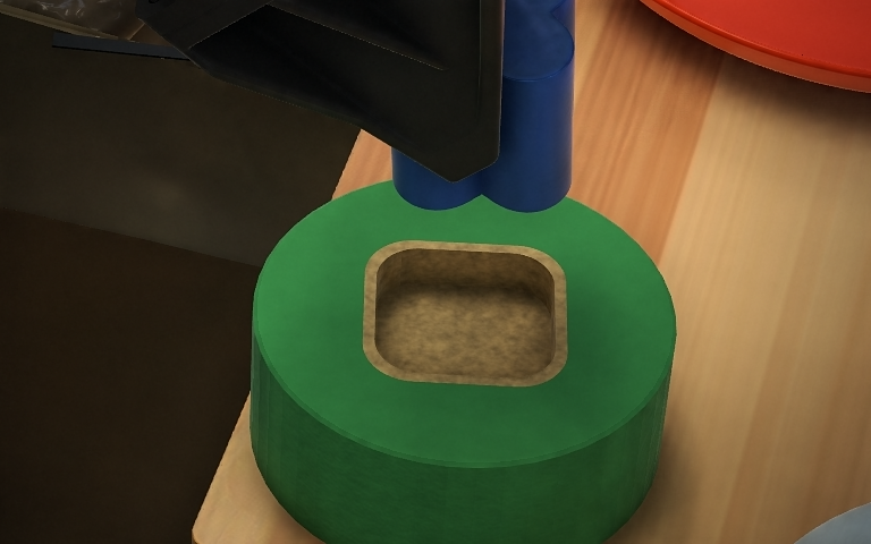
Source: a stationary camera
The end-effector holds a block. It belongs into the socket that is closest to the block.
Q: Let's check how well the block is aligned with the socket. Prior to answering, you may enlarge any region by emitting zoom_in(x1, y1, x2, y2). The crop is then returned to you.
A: zoom_in(190, 0, 660, 470)
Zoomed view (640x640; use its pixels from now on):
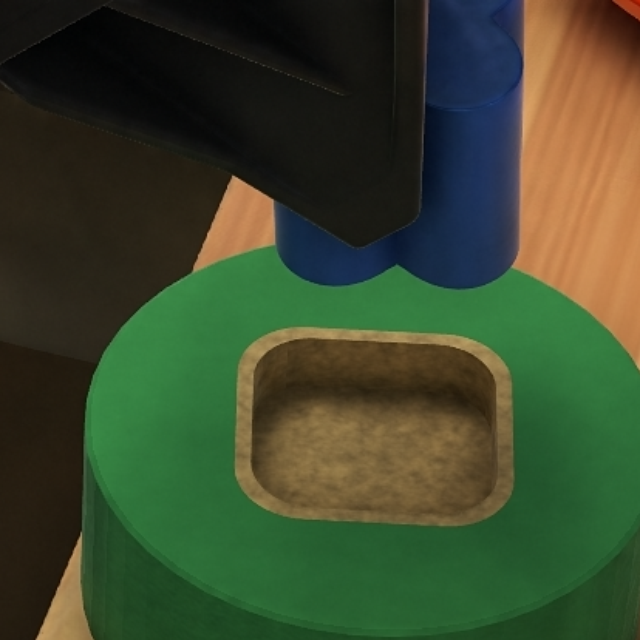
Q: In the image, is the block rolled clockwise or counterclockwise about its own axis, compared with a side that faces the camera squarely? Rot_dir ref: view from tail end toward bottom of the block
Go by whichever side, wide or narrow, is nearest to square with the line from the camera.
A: Clockwise
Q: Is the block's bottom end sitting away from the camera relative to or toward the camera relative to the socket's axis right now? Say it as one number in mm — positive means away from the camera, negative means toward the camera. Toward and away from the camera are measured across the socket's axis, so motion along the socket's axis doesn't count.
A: 11.5
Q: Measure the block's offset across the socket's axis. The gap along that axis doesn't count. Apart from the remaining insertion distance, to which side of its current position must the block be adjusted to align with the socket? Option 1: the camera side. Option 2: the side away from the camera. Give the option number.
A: 1
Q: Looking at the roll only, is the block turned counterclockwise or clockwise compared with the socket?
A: Clockwise
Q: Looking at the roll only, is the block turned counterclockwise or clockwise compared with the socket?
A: Clockwise
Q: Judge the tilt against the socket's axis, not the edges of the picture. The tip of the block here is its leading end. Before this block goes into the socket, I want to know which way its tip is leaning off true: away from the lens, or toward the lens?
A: Away from the lens
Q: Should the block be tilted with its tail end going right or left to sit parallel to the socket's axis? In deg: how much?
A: Right, 4°
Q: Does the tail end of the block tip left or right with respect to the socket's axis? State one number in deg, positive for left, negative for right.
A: 4
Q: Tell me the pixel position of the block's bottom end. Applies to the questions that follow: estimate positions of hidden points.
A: (399, 196)
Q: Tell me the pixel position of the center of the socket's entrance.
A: (374, 424)
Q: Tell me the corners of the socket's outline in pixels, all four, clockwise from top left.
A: (255, 335), (495, 347), (498, 517), (248, 504)
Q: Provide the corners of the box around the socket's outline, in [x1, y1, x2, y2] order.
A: [248, 335, 498, 517]
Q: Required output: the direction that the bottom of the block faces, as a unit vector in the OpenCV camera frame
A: [0.02, 0.63, 0.78]
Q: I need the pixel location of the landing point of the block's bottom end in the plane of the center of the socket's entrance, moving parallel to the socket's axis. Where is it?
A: (384, 374)
